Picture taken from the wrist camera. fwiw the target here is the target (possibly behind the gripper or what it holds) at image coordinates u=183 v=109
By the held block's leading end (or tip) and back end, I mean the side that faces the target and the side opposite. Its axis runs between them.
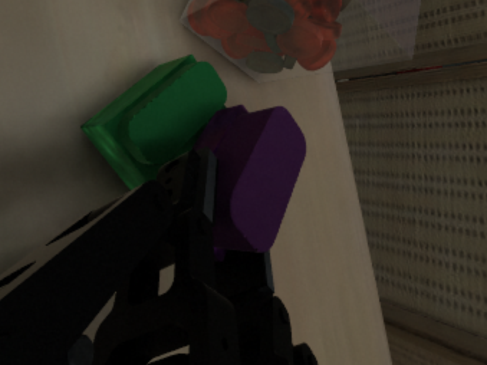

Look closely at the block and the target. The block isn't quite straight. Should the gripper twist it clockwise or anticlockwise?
clockwise
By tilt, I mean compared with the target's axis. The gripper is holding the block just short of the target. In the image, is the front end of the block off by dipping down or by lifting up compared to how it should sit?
down
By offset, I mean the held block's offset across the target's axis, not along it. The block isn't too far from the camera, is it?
Yes, it is.
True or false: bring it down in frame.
False
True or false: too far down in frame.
True
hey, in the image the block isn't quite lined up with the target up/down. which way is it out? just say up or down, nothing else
down
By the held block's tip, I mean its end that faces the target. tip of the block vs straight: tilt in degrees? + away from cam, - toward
-9°
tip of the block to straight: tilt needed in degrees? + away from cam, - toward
+9°
